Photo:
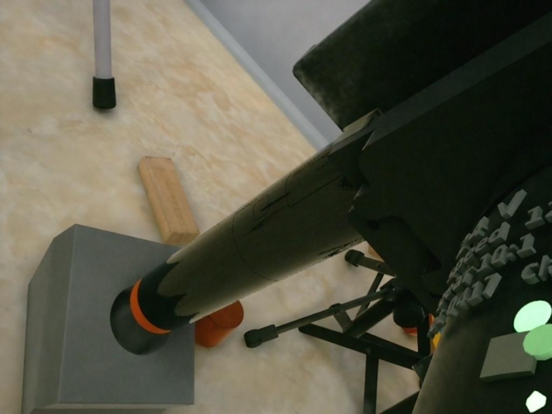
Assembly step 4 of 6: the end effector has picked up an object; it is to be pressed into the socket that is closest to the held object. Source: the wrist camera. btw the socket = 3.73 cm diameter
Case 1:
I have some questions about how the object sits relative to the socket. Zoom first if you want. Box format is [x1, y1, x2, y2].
[10, 124, 300, 414]
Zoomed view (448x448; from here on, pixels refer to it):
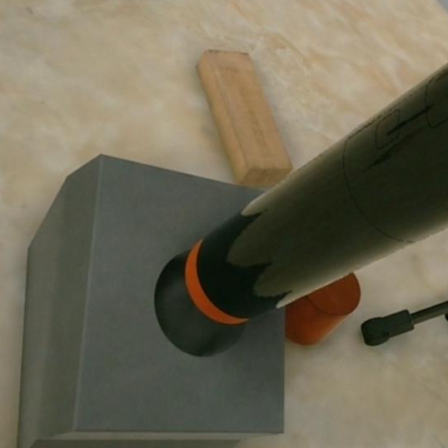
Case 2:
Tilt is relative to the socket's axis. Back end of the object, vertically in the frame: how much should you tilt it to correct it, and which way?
6°, down
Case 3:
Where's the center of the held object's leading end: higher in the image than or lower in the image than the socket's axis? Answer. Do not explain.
higher
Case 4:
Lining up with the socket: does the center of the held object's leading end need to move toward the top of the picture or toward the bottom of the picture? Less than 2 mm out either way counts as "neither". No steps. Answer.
down
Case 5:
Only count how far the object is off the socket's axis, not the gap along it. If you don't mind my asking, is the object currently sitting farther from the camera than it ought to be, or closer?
farther
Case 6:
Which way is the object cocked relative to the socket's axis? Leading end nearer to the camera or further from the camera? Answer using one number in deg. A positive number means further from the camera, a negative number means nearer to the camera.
1
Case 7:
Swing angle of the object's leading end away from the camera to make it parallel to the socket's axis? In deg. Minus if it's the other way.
-1
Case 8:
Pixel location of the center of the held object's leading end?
[226, 278]
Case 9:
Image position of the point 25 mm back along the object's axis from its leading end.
[265, 255]
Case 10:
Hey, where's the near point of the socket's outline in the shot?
[156, 318]
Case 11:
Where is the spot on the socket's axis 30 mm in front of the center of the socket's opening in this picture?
[253, 284]
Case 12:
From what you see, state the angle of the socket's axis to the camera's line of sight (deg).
33
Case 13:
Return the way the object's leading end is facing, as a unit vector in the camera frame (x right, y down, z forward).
[-0.64, 0.41, 0.65]
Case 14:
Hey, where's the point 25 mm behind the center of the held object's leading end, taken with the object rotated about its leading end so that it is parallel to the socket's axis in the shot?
[268, 263]
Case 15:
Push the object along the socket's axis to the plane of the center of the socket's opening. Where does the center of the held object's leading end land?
[207, 285]
